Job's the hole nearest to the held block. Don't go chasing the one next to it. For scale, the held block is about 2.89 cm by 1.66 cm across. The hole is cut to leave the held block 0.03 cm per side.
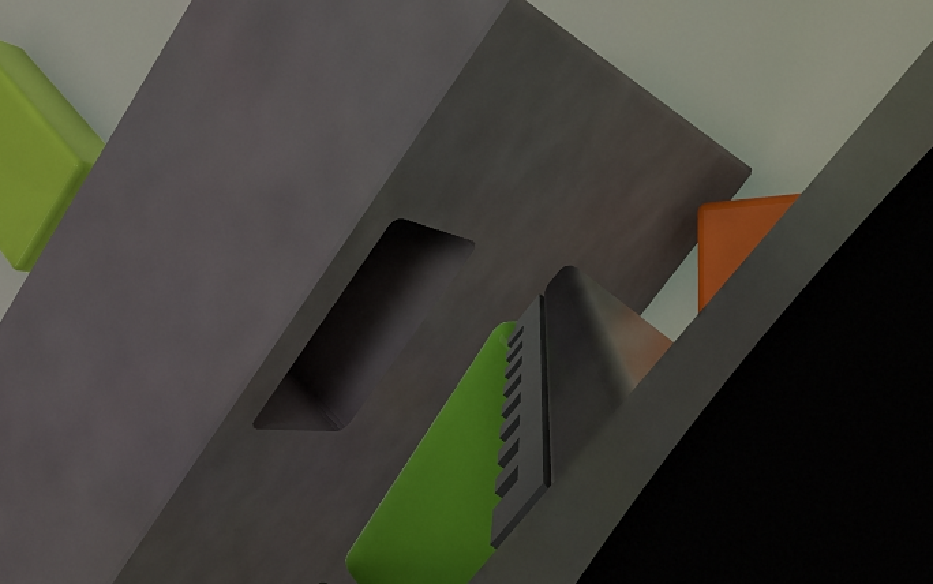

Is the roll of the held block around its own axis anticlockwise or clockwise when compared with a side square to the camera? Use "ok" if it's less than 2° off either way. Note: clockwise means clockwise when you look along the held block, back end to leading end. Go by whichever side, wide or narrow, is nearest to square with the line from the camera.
Anticlockwise

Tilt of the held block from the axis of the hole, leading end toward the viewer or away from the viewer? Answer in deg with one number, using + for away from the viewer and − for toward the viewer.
0

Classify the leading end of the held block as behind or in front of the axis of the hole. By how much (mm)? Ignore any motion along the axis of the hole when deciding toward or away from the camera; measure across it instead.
In front, 17 mm

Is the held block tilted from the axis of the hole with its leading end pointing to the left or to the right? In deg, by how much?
Right, 1°

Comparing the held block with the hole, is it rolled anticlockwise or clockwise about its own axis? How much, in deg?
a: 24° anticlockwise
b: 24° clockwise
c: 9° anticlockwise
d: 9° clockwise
c

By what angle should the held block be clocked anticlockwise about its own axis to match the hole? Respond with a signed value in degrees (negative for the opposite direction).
-9

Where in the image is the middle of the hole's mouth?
(367, 333)

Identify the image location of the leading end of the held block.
(470, 436)

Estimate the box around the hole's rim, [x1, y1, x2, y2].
[248, 216, 479, 431]

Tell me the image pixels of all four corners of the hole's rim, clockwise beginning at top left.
(395, 216), (479, 242), (343, 431), (248, 429)

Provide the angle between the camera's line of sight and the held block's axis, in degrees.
67°

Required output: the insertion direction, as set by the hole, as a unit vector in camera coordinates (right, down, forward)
[-0.64, -0.62, 0.45]

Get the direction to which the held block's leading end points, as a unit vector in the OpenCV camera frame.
[-0.63, -0.64, 0.45]

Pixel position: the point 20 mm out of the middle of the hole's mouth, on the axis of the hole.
(478, 450)

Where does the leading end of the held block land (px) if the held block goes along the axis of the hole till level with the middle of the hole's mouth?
(308, 267)
